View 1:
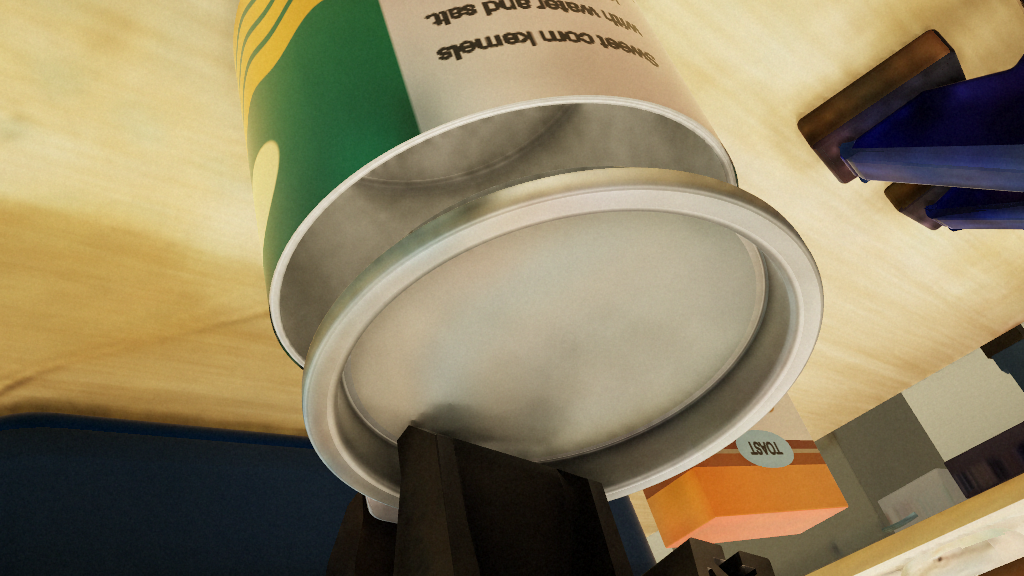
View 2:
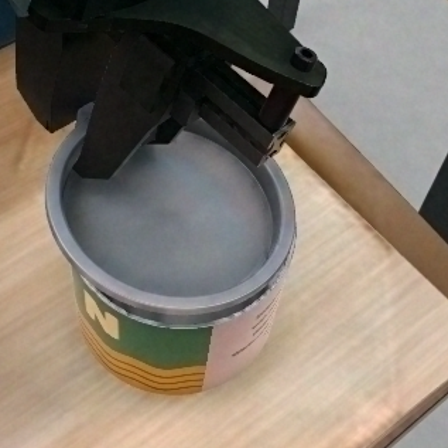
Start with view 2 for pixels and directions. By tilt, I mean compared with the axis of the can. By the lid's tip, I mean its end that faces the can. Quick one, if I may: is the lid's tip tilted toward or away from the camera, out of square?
Toward
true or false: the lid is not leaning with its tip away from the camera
true
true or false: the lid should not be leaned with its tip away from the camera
false
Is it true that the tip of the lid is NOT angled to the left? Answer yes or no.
no
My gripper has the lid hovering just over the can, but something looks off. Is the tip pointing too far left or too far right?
Too far left.
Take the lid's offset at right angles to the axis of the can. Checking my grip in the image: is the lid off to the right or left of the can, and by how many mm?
Left, 4 mm
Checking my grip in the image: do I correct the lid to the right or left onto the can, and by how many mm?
Right, 4 mm
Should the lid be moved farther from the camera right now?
Yes
